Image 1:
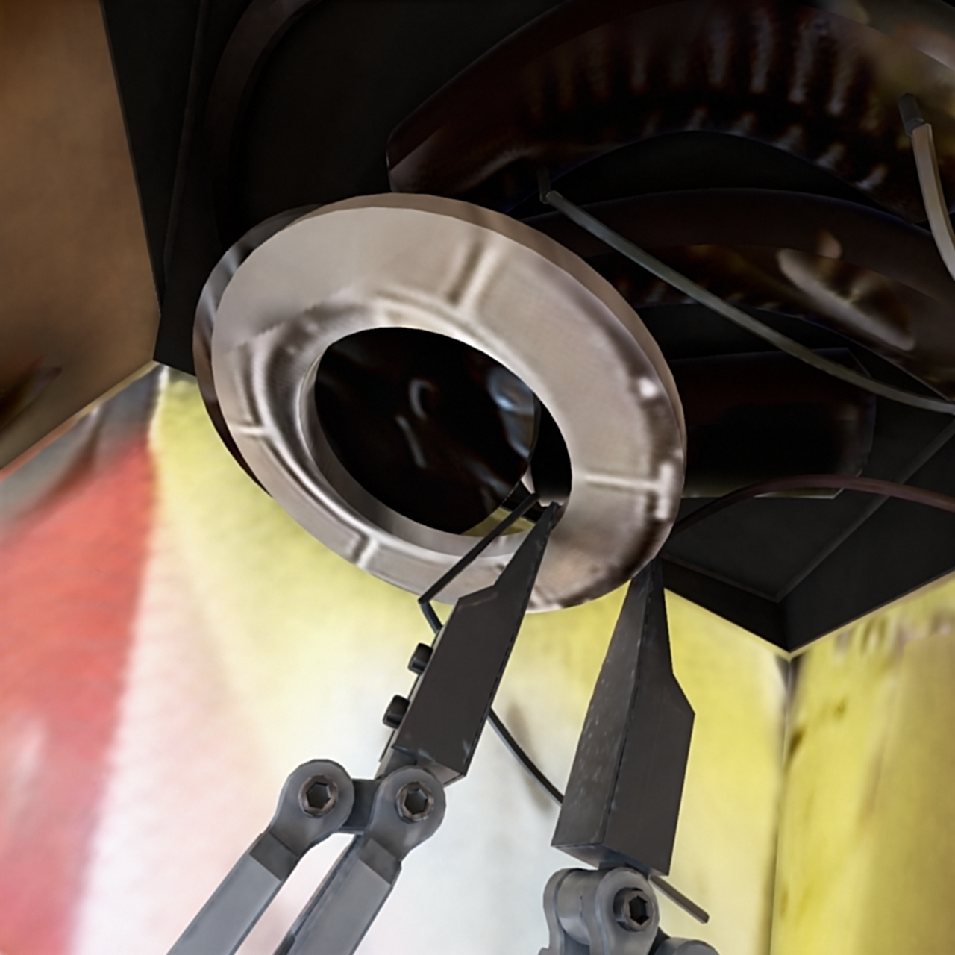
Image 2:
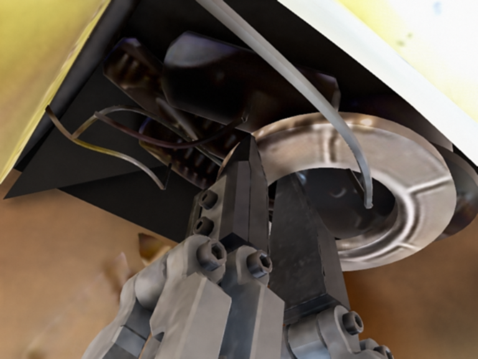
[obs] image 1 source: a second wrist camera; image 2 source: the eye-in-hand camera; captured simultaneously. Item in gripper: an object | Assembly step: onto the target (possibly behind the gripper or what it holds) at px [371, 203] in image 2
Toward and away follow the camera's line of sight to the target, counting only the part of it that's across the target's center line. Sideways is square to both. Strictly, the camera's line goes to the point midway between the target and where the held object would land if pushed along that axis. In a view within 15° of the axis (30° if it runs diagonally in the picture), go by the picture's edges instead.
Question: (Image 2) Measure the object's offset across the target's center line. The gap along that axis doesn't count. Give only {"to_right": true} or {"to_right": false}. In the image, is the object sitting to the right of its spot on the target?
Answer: {"to_right": false}
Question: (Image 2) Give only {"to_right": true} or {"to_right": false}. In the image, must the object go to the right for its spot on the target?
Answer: {"to_right": true}
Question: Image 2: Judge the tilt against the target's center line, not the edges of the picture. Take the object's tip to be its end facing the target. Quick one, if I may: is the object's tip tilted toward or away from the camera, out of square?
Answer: Away
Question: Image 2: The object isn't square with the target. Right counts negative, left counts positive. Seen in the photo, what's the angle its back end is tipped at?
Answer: -9°
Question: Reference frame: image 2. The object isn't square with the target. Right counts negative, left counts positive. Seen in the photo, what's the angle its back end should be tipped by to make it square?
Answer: 9°
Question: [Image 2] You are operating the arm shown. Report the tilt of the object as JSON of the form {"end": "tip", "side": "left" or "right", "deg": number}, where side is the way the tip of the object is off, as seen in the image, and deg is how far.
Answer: {"end": "tip", "side": "left", "deg": 9}
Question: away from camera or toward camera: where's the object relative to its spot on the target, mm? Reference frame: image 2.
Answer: toward camera, 12.9 mm
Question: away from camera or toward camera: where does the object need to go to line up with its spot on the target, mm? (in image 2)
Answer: away from camera, 12.9 mm
